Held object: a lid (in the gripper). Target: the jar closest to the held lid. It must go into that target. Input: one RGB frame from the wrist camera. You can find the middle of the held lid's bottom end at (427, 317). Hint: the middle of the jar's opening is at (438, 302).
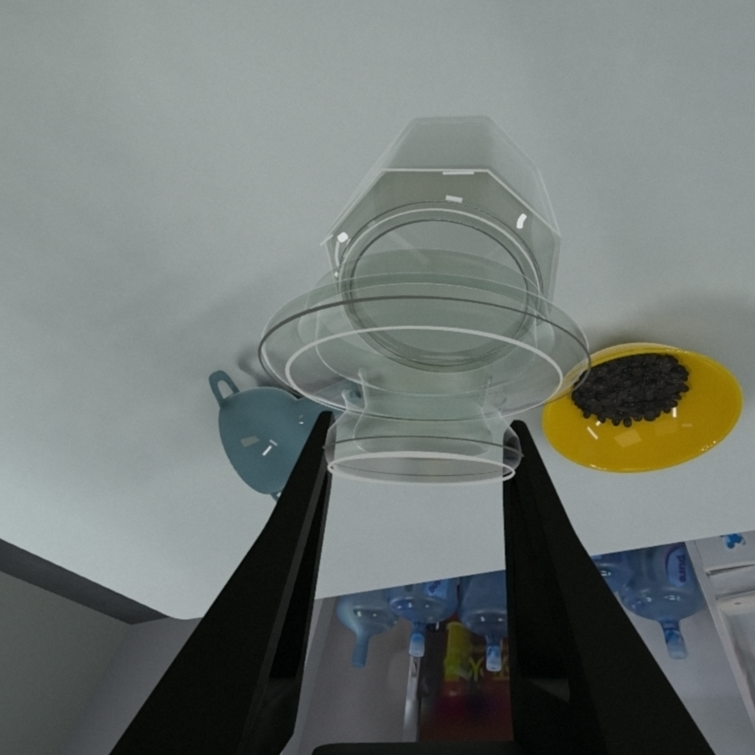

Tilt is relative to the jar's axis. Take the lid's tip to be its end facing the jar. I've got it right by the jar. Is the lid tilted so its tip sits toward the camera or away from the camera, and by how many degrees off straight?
Tip toward the camera, 23°

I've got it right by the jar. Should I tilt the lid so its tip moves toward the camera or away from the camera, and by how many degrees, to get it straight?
Tip away from the camera, 23°

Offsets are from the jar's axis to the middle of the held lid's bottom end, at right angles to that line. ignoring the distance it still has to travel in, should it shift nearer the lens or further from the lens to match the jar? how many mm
further from the lens, 29.4 mm
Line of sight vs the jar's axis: 36 degrees
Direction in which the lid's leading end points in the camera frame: [0.02, -0.87, 0.50]
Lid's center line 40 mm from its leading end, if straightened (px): (410, 412)
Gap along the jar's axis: 49.6 mm

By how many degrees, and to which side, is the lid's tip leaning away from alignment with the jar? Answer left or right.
6 degrees, left

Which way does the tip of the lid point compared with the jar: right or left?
Left
